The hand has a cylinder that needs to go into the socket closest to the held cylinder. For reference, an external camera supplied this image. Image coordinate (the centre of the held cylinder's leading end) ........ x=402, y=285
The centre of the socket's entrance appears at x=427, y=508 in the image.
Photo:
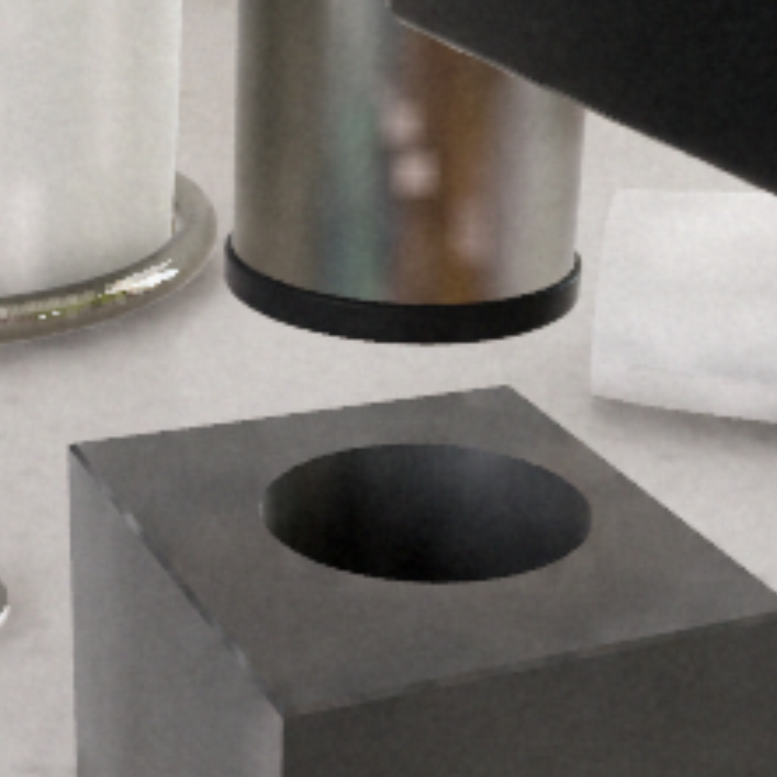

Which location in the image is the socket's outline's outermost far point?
x=429, y=444
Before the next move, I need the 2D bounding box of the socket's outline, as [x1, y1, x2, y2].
[261, 444, 592, 582]
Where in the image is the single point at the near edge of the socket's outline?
x=425, y=583
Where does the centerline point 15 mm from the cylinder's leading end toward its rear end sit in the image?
x=410, y=126
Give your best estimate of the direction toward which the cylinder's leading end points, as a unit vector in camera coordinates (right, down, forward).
[-0.07, 0.92, 0.39]
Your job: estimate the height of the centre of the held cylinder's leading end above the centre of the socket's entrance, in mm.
27.1 mm
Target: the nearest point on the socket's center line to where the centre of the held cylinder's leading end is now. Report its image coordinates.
x=438, y=253
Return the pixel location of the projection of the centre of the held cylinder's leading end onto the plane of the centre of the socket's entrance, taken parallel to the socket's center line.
x=393, y=549
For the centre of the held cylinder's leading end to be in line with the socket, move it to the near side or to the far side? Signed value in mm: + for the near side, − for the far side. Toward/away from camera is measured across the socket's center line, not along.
-9.8
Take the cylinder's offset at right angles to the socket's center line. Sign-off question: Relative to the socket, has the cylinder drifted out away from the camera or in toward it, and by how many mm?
In toward the camera, 9.8 mm
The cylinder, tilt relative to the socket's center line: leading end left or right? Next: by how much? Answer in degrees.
left, 1 degree
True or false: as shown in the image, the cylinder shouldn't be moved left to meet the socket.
True
